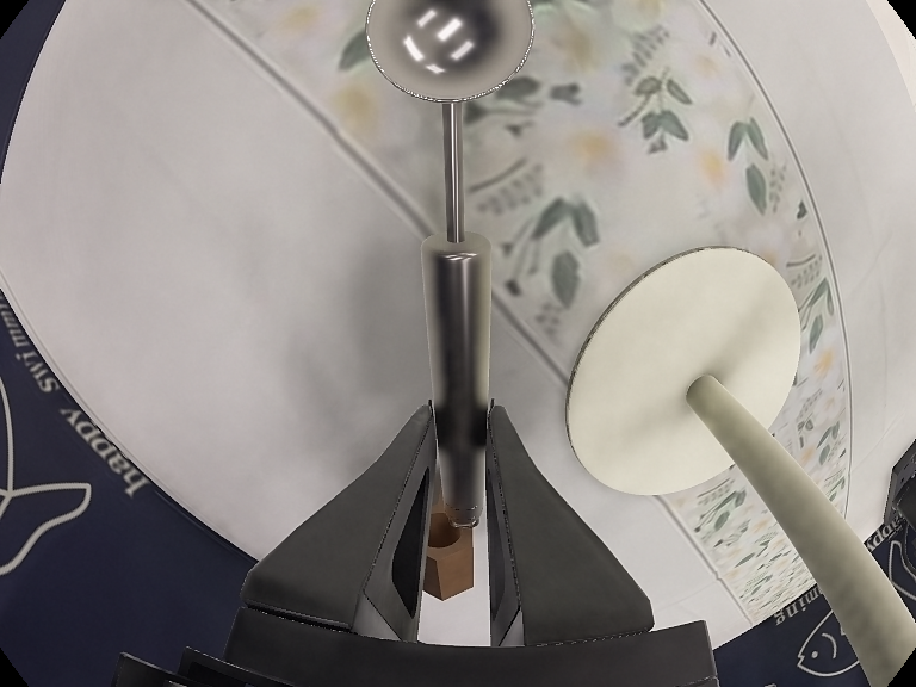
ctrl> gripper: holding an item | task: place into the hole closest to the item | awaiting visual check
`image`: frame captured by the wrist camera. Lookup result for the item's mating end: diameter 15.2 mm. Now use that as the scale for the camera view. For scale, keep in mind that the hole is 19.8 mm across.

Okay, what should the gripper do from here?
Tilt the item's tail end 11 degrees to the far side, pivoting on its leading end. Shift the item 11 mm left. Then slide it straight in.
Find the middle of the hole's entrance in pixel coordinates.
[439, 529]
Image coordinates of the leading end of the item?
[464, 527]
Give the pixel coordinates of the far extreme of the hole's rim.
[438, 512]
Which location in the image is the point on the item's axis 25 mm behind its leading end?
[463, 497]
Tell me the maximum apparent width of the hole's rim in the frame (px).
46
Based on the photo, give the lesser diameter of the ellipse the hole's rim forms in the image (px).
35
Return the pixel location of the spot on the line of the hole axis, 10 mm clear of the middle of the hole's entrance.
[437, 515]
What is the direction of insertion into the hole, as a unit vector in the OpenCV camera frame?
[0.04, 0.91, 0.41]
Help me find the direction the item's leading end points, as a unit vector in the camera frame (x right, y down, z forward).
[0.03, 0.82, 0.57]
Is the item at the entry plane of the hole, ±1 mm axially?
Yes
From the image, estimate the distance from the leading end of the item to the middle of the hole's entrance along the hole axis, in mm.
0
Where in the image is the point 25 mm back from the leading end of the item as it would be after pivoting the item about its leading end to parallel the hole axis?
[462, 488]
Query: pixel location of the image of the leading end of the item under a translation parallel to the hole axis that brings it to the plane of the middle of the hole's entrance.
[464, 528]
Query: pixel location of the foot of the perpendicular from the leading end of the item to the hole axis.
[439, 529]
